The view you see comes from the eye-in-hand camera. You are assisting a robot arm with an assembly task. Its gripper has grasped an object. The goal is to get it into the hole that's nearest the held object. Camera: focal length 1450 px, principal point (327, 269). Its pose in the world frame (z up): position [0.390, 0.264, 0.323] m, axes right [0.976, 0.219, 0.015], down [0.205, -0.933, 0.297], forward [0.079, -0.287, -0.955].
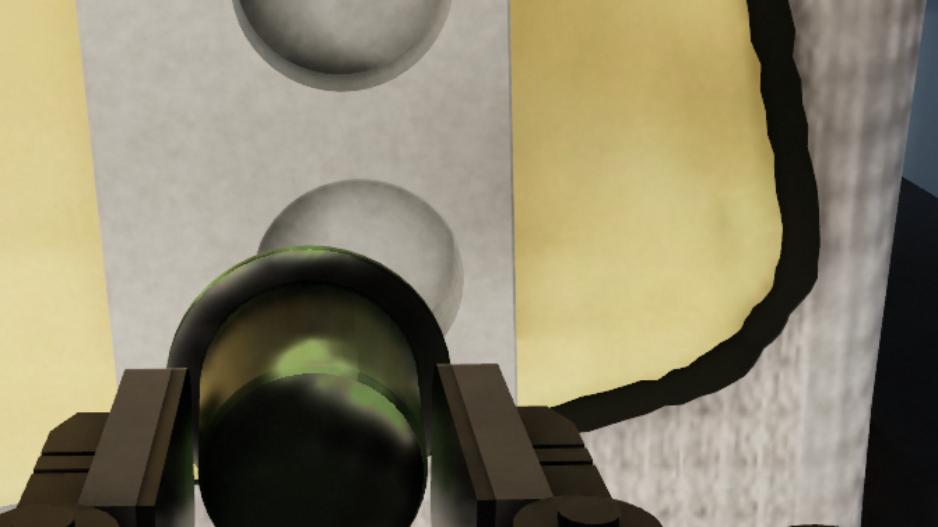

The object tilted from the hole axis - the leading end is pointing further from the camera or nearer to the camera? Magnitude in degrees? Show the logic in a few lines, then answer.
If it were straight, the object would be seen about 22° from end-on
It's seen about 20° from end-on
Its rear end leans 22 - 20 = 2° nearer to the camera, so its leading end points further from the camera
Answer: Further, 2°
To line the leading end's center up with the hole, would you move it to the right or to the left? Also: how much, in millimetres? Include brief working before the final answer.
Leading end at (308, 381), hole at (358, 281)
Gap along the axis ≈ 75.6 mm
Pushed straight in, it lands at (307, 217)
Its miss has a component of 46.3 px to the left
Scale that way ≈ 5.83 px/mm
Offset = 46.3 / 5.83 = 7.9 mm
Answer: Right, 7.9 mm
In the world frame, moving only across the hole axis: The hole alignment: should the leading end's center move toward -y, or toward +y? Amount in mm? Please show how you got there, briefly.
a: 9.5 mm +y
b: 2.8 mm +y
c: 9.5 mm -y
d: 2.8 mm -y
Move to the right ≈ 7.9 mm, along [0.96, 0.28, 0.00]
Move further from the camera ≈ 12.2 mm, along [0.28, -0.96, 0.00]
y: 7.9 × 0.28 + 12.2 × -0.96 = -9.5 mm
Answer: c
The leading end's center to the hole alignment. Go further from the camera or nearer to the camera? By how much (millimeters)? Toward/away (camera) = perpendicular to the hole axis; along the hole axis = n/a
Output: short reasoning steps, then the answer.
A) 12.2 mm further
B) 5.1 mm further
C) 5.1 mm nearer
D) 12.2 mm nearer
Leading end at (308, 381), hole at (358, 281)
Gap along the axis ≈ 75.6 mm
Pushed straight in, it lands at (307, 217)
Its miss has a component of 68.2 px nearer to the camera
Scale that way ≈ 5.59 px/mm
Offset = 68.2 / 5.59 = 12.2 mm
Answer: A
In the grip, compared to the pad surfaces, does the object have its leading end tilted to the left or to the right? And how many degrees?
0°
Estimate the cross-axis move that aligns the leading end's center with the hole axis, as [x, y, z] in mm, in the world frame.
[11.1, -9.5, 0.0]
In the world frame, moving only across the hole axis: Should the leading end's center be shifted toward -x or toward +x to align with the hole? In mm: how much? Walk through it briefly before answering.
Move to the right ≈ 7.9 mm, along [0.96, 0.28, 0.00]
Move further from the camera ≈ 12.2 mm, along [0.28, -0.96, 0.00]
x: 7.9 × 0.96 + 12.2 × 0.28 = 11.0 mm
Answer: +x, 11.0 mm
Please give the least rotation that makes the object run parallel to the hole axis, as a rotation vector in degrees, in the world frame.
[1, 0, 0]
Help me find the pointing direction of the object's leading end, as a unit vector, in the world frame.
[-0.01, -0.03, -1.00]
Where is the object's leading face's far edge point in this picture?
(318, 511)
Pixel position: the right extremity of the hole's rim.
(463, 274)
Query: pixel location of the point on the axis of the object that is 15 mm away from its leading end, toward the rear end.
(311, 428)
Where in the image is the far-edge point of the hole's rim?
(364, 380)
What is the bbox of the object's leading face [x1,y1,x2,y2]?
[167, 245, 450, 510]
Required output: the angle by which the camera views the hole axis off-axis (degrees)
18°
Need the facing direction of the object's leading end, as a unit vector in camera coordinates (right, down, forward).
[-0.03, -0.27, 0.96]
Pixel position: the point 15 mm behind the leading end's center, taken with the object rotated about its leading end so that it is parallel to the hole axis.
(309, 431)
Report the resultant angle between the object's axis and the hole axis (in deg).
2°
